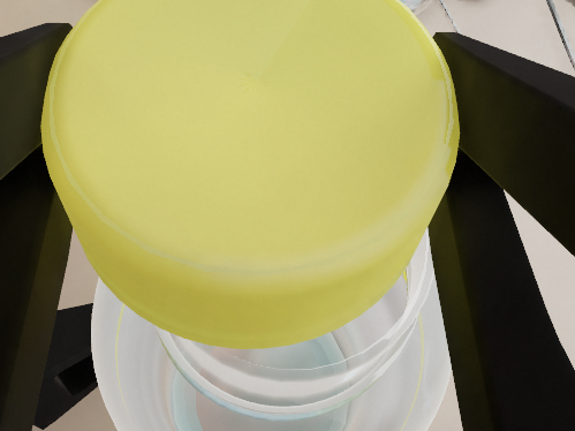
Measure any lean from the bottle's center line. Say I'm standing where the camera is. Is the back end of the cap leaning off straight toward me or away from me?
Away
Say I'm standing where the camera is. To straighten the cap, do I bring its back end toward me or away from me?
Toward
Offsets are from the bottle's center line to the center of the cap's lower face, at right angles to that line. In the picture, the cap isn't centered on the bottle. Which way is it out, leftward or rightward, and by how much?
Leftward, 5.4 mm
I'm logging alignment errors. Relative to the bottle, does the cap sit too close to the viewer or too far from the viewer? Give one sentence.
It sits too far from the viewer.
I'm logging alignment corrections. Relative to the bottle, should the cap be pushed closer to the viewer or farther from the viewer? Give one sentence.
It should be pushed closer to the viewer.
